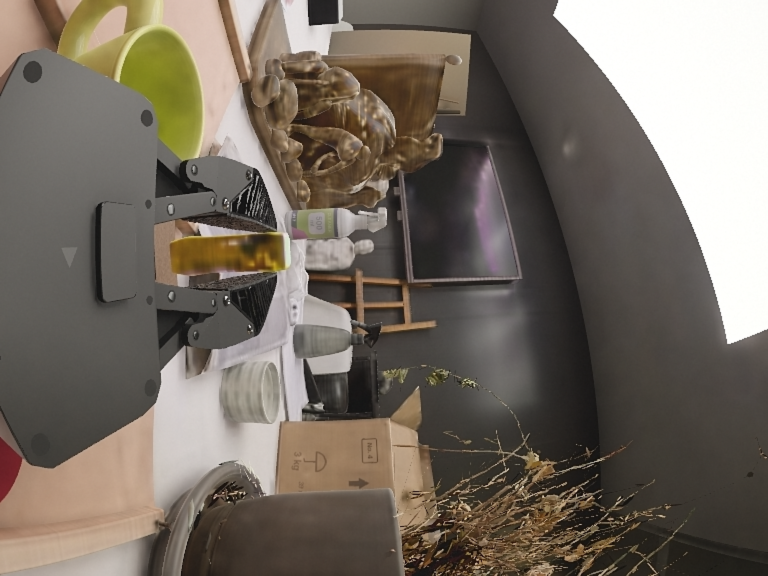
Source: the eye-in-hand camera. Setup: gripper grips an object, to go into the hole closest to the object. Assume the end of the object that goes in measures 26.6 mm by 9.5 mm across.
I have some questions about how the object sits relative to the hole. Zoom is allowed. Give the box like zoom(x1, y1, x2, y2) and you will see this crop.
zoom(100, 190, 290, 380)
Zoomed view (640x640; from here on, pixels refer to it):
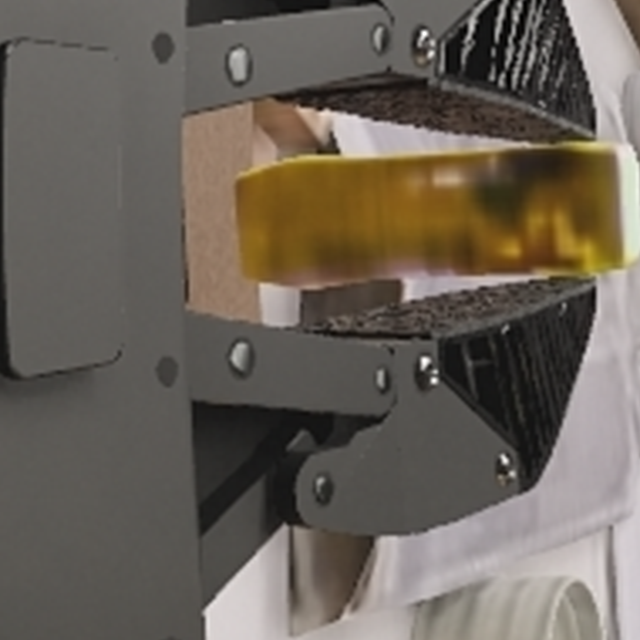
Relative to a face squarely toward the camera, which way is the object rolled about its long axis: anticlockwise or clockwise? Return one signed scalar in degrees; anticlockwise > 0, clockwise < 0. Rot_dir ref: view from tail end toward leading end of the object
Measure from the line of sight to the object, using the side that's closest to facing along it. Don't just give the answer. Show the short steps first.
Across its leading end, its midline runs from (243, 173) to (252, 279)
Square to the camera, that would run from (245, 173) to (250, 279)
So it's rolled about 4° anticlockwise
So: 4
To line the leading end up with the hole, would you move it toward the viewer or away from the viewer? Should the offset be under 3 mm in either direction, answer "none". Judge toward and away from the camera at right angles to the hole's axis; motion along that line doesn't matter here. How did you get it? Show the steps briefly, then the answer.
Leading end at (247, 226), hole at (167, 236)
Gap along the axis ≈ 21.3 mm
Pushed straight in, it lands at (171, 233)
Its miss has a component of 4.2 px away from the viewer
Scale that way ≈ 2.6 px/mm
Offset = 4.2 / 2.6 = 1.6 mm
So: none
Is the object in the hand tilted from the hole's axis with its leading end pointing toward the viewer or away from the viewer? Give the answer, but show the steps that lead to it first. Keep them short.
If it were straight, the object would be seen about 57° from end-on
It's seen about 46° from end-on
Its tail end leans 57 - 46 = 11° toward the viewer, so its leading end points away from the viewer
So: away
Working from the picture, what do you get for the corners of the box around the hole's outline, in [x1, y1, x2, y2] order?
[145, 163, 190, 312]
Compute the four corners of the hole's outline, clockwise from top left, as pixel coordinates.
(145, 163), (182, 164), (190, 305), (153, 312)
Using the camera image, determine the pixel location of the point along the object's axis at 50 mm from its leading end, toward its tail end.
(432, 215)
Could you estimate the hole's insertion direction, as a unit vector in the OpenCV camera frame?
[-1.00, 0.04, -0.04]
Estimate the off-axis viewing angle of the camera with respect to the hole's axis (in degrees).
53°
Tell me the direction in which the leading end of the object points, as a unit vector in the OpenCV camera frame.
[-0.99, 0.00, 0.14]
